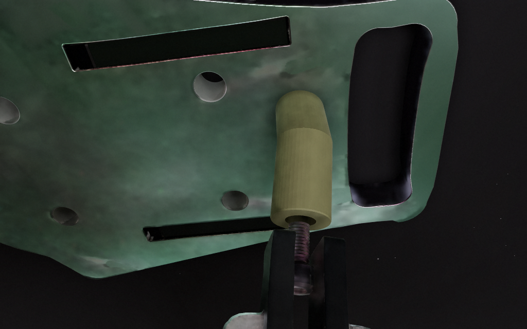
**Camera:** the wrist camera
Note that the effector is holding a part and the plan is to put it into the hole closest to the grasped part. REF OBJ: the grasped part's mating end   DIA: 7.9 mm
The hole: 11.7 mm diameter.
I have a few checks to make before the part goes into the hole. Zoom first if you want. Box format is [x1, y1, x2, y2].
[240, 160, 370, 290]
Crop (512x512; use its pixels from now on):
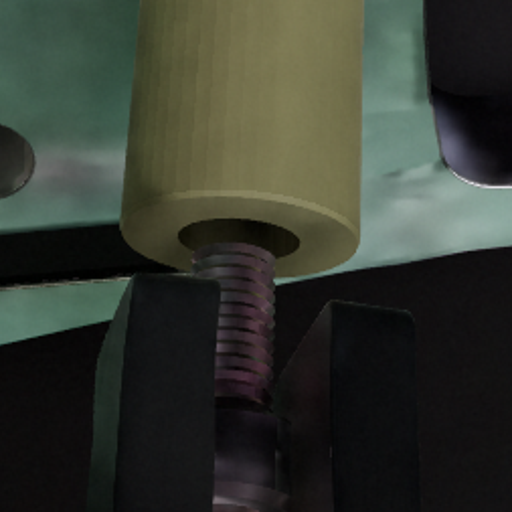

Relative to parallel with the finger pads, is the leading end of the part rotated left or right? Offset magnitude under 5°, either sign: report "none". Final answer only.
none

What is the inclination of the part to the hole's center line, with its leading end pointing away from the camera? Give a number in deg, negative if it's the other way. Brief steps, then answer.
If it were straight, the part would be seen about 71° from end-on
It's seen about 66° from end-on
Its back end leans 71 - 66 = 5° towards the camera, so its leading end points away from the camera
Answer: +5

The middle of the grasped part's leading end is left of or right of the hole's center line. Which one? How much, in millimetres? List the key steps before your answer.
Leading end at (233,260), hole at (238,240)
Gap along the axis ≈ 3.3 mm
Pushed straight in, it lands at (235,226)
Its miss has a component of 4.1 px left
Scale that way ≈ 10.54 px/mm
Offset = 4.1 / 10.54 = 0.4 mm
Answer: left, 0.4 mm
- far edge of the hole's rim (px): (237,260)
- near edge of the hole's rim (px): (239,218)
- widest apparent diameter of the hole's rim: 123 px
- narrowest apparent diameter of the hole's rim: 42 px
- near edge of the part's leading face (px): (234,242)
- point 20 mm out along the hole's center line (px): (227,449)
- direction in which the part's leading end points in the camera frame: [0.08, -0.84, 0.54]
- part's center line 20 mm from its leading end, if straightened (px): (221,478)
